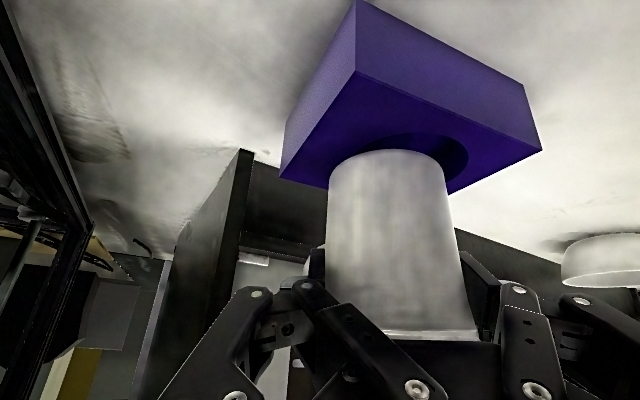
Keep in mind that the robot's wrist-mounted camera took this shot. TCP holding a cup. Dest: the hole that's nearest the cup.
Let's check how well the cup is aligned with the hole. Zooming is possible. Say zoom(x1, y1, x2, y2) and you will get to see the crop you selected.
zoom(220, 70, 550, 400)
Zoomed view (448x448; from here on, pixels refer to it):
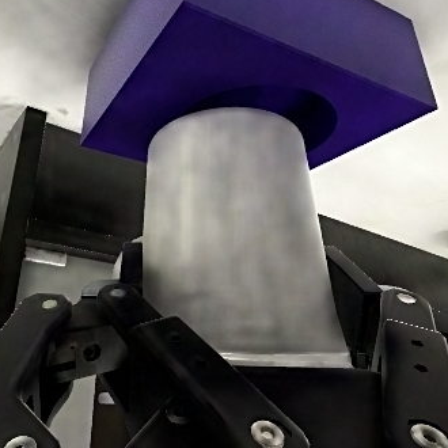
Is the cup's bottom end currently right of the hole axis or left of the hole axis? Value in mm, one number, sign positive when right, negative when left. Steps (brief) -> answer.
Leading end at (222, 142), hole at (251, 133)
Gap along the axis ≈ 3.5 mm
Pushed straight in, it lands at (222, 135)
Its miss has a component of 29.5 px left
Scale that way ≈ 2.42 px/mm
Offset = 29.5 / 2.42 = 12.2 mm
Final answer: -12.2
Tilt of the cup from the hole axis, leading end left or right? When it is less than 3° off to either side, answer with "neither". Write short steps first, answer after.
Leading end at (222, 142)
50 mm back along its center line: (229, 259)
If it were straight, that would be at (226, 258)
The difference has a component of 2.5 px right
At about 2.72 px/mm, that's 2.5 / 2.72 = 0.9 mm
Its back end leans asin(0.9 / 50) = 1° that way, so its leading end points left
Final answer: neither
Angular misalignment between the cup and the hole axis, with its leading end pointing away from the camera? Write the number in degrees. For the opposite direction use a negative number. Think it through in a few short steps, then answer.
If it were straight, the cup would be seen about 61° from end-on
It's seen about 63° from end-on
Its back end leans 63 - 61 = 2° away from the camera, so its leading end points towards the camera
Final answer: -2
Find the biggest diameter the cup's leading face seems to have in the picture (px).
144
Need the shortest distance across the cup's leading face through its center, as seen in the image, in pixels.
65
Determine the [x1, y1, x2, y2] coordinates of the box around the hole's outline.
[173, 84, 337, 167]
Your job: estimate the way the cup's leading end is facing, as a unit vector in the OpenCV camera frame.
[0.03, -0.92, 0.38]
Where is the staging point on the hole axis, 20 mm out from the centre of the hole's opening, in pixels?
(254, 176)
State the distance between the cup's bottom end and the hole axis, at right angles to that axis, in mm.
12.2
